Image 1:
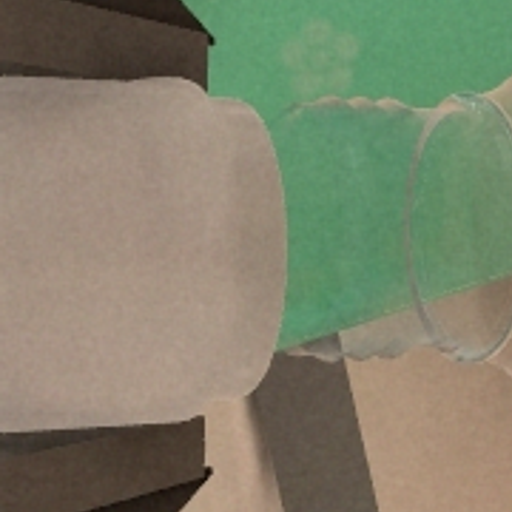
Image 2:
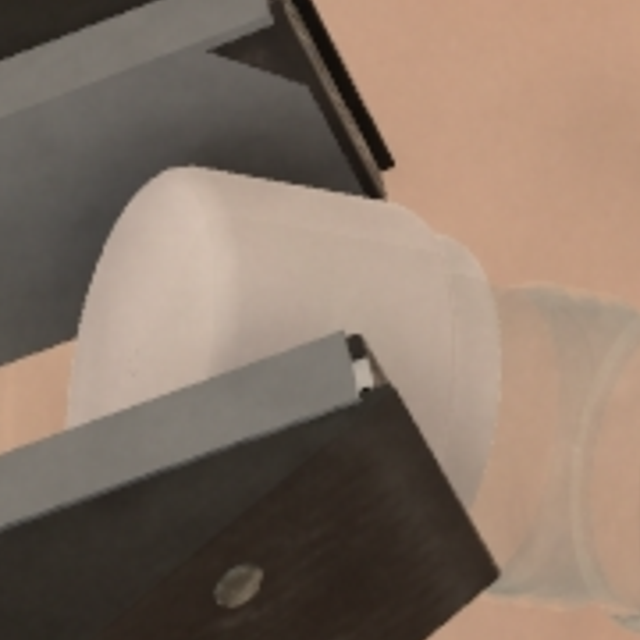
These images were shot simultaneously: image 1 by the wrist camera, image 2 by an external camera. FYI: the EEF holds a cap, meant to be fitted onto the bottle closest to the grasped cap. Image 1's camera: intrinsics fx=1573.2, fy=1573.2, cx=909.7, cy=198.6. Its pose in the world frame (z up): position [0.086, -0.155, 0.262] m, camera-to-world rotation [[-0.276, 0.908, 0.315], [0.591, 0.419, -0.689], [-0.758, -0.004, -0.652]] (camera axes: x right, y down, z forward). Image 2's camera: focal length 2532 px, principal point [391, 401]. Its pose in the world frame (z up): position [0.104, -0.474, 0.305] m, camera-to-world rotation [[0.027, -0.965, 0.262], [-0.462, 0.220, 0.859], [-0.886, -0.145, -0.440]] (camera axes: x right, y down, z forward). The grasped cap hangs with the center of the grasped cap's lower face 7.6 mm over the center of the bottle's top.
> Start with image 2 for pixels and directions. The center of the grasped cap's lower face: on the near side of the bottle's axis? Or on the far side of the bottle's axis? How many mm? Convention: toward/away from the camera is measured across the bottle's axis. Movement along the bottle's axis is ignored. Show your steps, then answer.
Image 2: leading end at [413, 411], bottle at [501, 438]
Image 1: leading end at [236, 248], bottle at [313, 229]
Let g be the gap along the axis, d the offset away from image 2's camera, and s the offset downward in image 2
s ≈ -1.1 mm
In image 2 it looks 7.4 mm out along the axis: 0.88 g + 0.48 d = 7.4
In image 1 it looks 7.0 mm out along the axis: 0.94 g - 0.25 d - 0.23 s = 7.0
Solving: g = 7.6 mm, d = 1.5 mm
Answer: 1.5 mm to the far side
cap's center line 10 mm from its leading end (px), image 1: [124, 250]
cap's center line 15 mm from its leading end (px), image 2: [246, 383]
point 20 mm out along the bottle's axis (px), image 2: [280, 403]
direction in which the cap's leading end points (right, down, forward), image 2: [0.88, 0.15, 0.44]
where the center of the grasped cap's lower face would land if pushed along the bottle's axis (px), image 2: [494, 424]
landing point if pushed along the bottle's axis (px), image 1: [315, 247]
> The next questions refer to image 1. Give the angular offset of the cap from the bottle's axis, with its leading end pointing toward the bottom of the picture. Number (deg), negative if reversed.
0
